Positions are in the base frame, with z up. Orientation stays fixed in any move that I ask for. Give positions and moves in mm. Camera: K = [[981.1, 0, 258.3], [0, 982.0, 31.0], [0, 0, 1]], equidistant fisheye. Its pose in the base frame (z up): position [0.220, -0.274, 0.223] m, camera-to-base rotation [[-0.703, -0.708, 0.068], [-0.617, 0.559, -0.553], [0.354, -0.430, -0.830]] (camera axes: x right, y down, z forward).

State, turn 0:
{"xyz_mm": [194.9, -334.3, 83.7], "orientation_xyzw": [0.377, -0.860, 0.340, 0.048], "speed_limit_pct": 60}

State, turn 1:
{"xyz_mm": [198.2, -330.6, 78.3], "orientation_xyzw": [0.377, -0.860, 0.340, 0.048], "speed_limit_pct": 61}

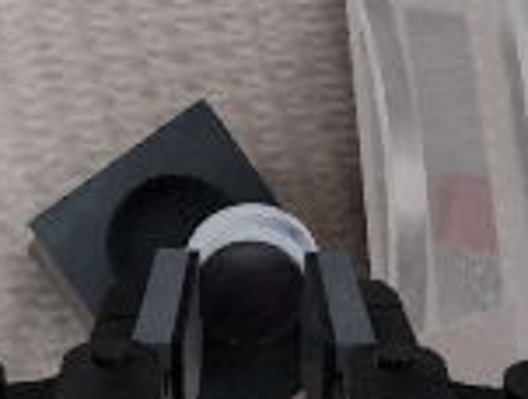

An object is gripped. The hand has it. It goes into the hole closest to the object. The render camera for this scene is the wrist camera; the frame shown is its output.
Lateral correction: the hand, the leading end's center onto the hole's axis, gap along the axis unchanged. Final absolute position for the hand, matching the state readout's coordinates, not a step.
[209.2, -323.3, 74.3]
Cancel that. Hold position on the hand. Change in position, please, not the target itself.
[0.0, 0.0, 0.0]
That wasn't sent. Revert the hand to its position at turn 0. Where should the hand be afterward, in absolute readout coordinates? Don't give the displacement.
[194.9, -334.3, 83.7]
